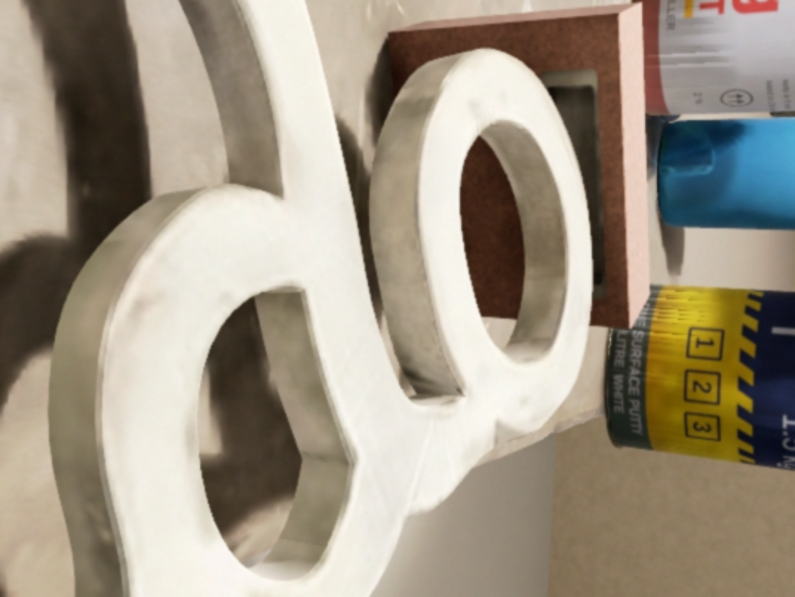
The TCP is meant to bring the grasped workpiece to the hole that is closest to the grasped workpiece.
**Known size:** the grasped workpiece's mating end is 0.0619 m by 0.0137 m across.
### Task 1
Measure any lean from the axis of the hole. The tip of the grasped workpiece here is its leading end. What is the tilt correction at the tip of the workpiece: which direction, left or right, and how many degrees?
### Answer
Left, 6°
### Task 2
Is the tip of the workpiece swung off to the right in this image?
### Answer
Yes.
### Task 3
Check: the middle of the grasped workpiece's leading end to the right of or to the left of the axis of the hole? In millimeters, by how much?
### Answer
3.1 mm left
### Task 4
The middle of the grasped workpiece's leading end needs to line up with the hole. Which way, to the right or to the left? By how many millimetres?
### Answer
3.1 mm right
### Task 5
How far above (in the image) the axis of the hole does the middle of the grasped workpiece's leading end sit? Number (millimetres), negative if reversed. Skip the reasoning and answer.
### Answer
5.8
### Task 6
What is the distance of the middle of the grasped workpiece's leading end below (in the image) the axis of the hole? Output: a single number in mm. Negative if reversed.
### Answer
-5.8
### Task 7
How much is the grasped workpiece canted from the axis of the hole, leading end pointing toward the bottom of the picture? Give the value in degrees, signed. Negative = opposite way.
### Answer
-6
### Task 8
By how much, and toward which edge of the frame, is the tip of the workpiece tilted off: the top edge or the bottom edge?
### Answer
6° toward the top edge
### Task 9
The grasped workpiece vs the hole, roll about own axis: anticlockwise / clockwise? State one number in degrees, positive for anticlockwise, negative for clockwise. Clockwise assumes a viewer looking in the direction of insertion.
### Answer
10
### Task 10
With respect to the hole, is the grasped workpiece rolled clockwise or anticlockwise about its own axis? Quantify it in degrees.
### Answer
10 deg anticlockwise
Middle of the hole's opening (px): (574, 188)
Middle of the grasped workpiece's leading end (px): (560, 173)
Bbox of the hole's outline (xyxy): [544, 84, 602, 285]
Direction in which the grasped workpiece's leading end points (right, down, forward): [0.56, -0.40, 0.72]
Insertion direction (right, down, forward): [0.48, -0.32, 0.82]
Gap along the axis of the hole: 6.5 mm
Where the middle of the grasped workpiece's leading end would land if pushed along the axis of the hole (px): (566, 168)
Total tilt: 9 deg
